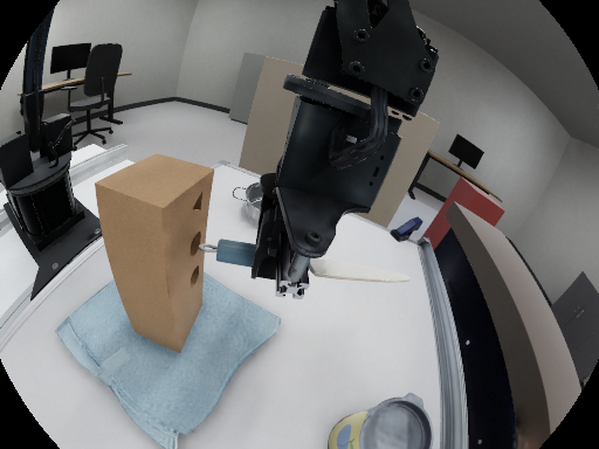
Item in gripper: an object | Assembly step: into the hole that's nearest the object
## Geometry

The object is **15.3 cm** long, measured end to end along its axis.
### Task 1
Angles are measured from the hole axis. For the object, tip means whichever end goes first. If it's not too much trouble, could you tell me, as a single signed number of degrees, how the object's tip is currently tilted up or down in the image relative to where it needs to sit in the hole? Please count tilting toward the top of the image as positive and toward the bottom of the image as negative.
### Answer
-8°
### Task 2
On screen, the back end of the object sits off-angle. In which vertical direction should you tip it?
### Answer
Down
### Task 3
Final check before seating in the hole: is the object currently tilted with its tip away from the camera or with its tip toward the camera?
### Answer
It is tilted with its tip 5° toward the camera.
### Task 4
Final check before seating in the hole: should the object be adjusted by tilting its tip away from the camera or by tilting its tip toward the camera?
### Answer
It should be adjusted by tilting its tip 5° away from the camera.
